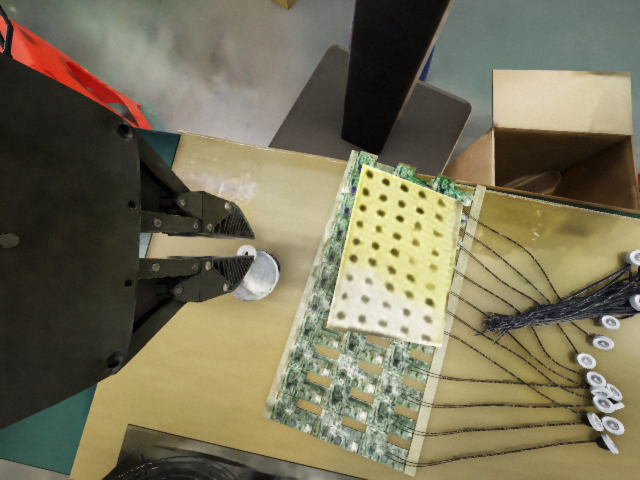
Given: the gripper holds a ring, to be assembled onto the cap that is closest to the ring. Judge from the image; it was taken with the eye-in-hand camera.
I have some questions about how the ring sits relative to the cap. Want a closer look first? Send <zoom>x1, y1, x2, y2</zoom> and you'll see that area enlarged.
<zoom>160, 170, 310, 320</zoom>
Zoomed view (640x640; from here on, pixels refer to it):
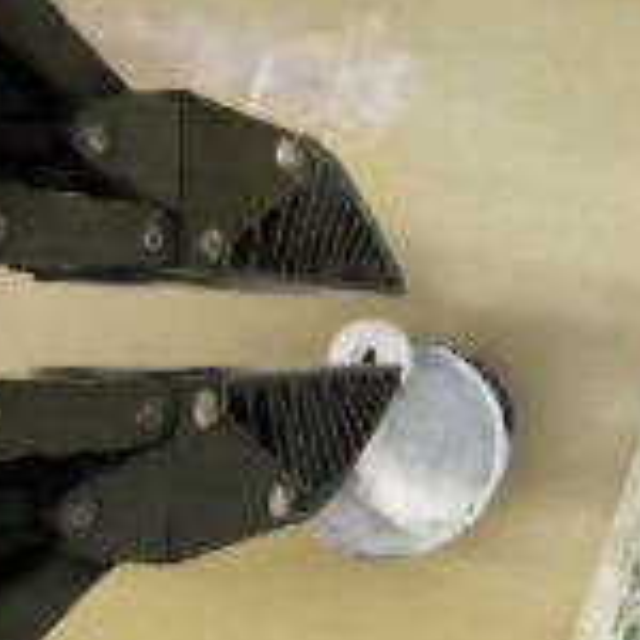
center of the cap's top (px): (384, 446)
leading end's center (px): (375, 360)
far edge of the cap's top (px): (275, 433)
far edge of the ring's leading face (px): (340, 357)
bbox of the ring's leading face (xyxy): [339, 322, 411, 399]
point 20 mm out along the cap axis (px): (349, 446)
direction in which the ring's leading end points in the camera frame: [0.19, 0.17, 0.97]
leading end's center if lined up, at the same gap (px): (374, 446)
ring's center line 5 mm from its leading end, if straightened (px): (366, 358)
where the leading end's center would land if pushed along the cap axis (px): (384, 363)
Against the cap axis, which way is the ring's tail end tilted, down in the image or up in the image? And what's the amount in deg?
Hard to tell from this view: somewhere between 31 degrees up and 10 degrees down. A closer look or another angle would help.
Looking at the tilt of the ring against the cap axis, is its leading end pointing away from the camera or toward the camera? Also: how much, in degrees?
Unclear from this view: somewhere between 21 degrees toward and 19 degrees away. I'd look again from closer, or from another side.
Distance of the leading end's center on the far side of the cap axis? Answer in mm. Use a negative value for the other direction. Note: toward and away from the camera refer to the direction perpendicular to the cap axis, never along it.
2.7
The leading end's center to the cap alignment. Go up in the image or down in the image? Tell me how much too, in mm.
17.0 mm down
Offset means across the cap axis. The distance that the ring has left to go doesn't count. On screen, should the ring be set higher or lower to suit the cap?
lower
